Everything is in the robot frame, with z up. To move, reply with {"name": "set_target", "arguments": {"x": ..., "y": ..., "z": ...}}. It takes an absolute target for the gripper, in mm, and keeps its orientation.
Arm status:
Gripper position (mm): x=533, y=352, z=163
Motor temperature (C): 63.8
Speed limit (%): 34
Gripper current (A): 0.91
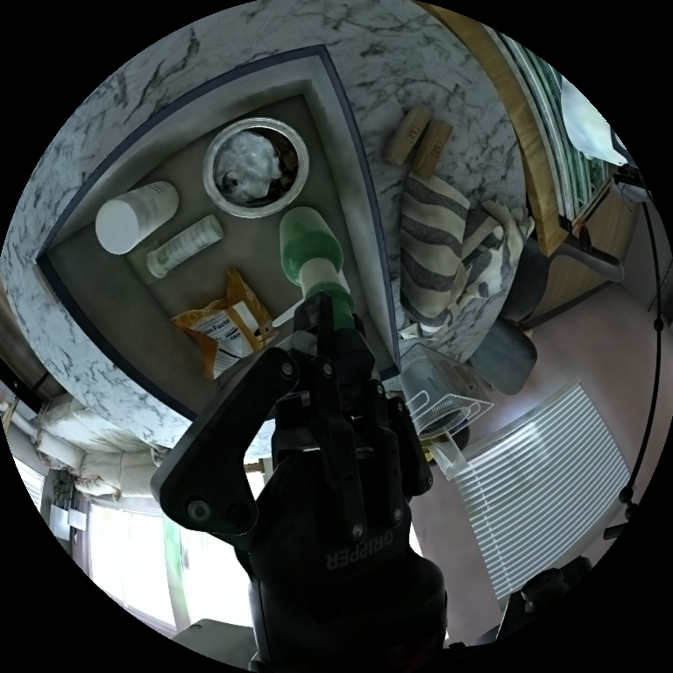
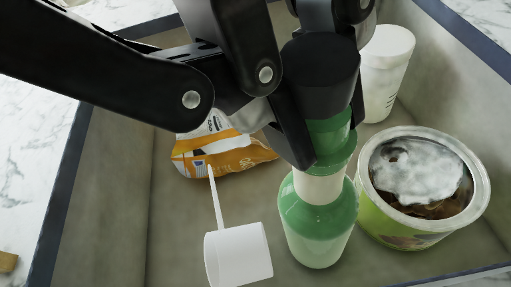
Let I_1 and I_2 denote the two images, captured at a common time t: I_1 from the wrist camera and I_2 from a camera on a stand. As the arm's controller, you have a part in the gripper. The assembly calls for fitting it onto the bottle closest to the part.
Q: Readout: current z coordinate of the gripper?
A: 163 mm
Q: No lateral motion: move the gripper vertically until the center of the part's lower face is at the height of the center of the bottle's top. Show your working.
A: Now at x=533, y=352, z=163
Move by x=0, y=0, z=-9
x: 533 + 0 = 533
y: 352 + 0 = 352
z: 163 - 9 = 154
So: {"name": "set_target", "arguments": {"x": 533, "y": 352, "z": 154}}
